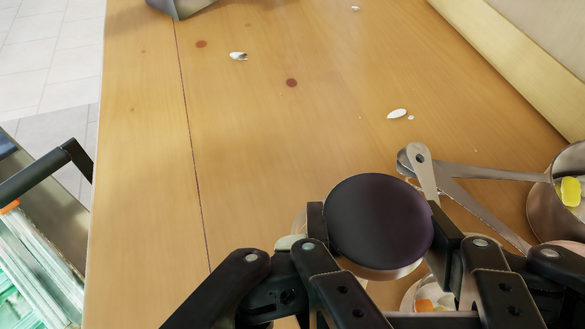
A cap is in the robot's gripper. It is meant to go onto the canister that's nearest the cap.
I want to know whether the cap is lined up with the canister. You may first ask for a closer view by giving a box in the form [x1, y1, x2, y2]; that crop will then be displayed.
[230, 29, 530, 329]
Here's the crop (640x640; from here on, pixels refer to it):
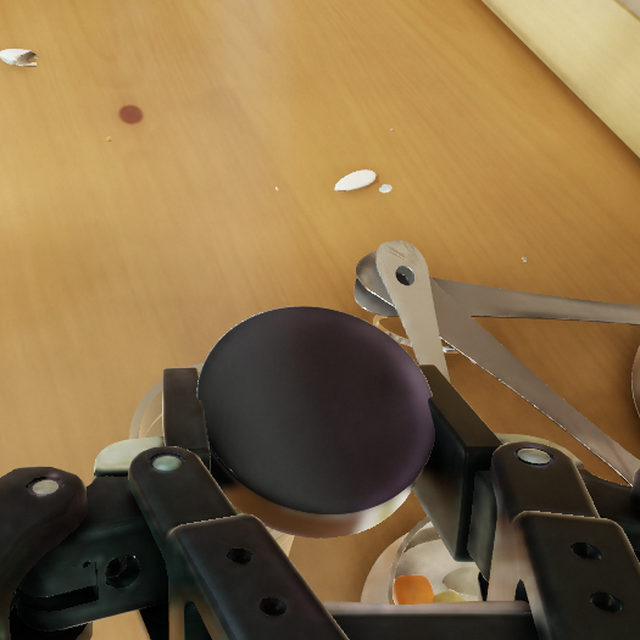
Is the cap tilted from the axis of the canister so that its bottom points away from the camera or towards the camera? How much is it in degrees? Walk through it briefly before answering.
Bottom at (306, 429)
10 mm back along its center line: (313, 404)
If it were straight, that would be at (313, 403)
The difference has a component of 0.5 px towards the camera
At about 4.57 px/mm, that's 0.5 / 4.57 = 0.1 mm
Its top leans asin(0.1 / 10) = 1° that way, so its bottom points away from the camera
So: Away, 1°
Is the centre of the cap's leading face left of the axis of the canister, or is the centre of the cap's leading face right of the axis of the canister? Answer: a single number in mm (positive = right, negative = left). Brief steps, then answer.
Bottom at (306, 429), canister at (219, 438)
Gap along the axis ≈ 11.1 mm
Pushed straight on, it lands at (299, 455)
Its miss has a component of 81.7 px right
Scale that way ≈ 4.83 px/mm
Offset = 81.7 / 4.83 = 16.9 mm
So: 16.9
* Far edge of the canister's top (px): (235, 363)
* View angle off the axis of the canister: 28°
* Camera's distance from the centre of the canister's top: 17.2 cm
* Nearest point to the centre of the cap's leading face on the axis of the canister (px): (221, 411)
